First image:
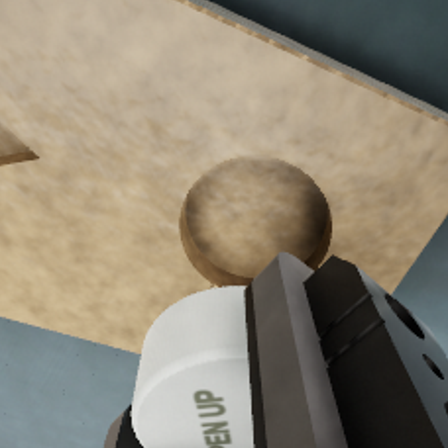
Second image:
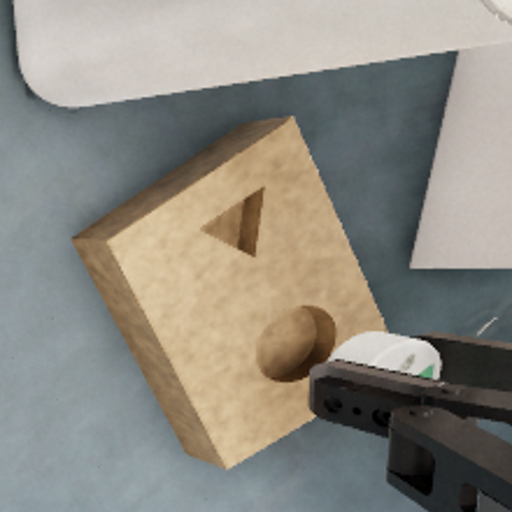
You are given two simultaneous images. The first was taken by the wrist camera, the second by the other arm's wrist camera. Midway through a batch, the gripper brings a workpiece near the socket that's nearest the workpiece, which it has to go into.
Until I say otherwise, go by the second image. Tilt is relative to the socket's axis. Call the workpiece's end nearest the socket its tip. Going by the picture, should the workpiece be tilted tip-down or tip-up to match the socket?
tip-down

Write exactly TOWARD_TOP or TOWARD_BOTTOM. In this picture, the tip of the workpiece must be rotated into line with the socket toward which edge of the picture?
TOWARD_BOTTOM

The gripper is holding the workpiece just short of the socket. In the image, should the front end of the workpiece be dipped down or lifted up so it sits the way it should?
down

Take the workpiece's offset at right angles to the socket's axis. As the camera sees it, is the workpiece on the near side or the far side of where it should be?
the near side

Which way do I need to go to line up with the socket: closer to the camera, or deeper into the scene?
Deeper into the scene.

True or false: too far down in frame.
True

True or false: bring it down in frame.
False

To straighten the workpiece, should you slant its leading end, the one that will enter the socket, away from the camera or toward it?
away

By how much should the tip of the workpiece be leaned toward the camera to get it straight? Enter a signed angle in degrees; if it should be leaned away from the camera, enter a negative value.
-4°
